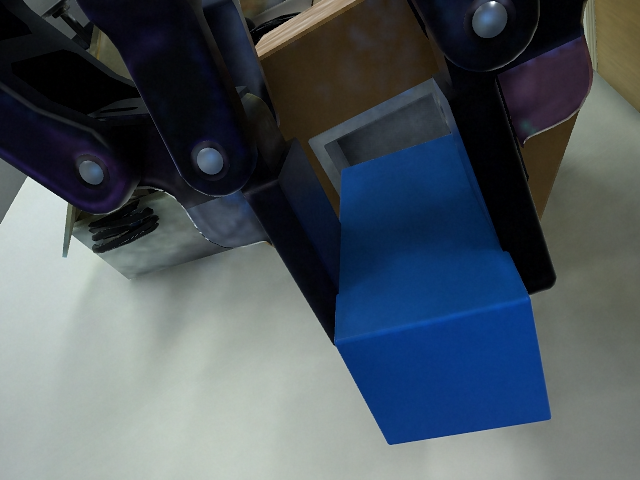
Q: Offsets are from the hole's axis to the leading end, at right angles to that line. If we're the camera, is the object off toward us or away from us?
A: away from us
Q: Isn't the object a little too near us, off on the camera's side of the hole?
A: No
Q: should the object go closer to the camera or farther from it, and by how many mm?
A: closer to the camera, 6.3 mm
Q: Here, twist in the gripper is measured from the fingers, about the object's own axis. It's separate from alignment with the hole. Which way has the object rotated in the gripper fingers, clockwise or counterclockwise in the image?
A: Clockwise
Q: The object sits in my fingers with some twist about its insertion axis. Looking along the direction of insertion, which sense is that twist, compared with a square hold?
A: Clockwise
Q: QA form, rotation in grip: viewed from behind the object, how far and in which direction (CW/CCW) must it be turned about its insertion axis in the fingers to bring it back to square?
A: 5.1° CCW
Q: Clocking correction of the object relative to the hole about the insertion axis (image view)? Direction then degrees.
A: CCW 7.0 deg
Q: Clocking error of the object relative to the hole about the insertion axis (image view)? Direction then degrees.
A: CW 7.0 deg
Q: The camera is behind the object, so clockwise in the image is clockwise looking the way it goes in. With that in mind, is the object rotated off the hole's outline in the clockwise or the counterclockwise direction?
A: It's rotated off in the clockwise direction.
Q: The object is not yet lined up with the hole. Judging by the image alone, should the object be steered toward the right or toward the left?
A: Toward the left
